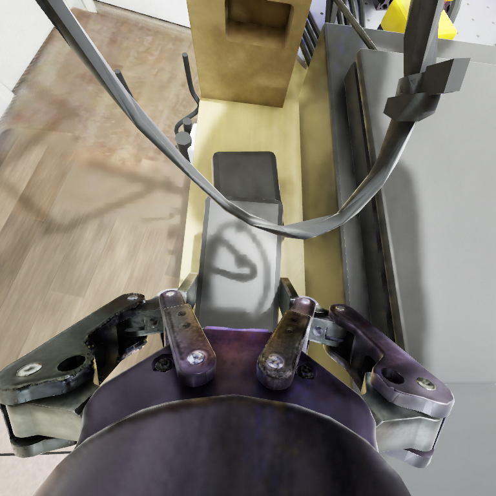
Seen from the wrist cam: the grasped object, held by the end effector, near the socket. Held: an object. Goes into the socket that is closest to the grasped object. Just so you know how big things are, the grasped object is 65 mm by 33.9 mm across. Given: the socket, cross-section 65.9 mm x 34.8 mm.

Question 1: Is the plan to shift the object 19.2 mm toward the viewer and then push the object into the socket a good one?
No. Swing the object's rear end 5° toward the viewer, pivoting on its leading end. Then make that move, and push it straight in.
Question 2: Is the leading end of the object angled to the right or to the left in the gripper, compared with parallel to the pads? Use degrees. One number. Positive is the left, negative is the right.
-1
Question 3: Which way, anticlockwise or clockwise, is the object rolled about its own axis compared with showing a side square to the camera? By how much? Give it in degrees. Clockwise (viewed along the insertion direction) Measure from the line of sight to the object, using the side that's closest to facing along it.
0°
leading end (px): (244,202)
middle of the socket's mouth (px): (258,24)
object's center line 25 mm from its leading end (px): (242,230)
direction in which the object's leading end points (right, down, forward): [0.07, -0.99, 0.13]
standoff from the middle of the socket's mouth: 184.3 mm
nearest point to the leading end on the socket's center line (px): (245,192)
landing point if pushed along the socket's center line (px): (256,47)
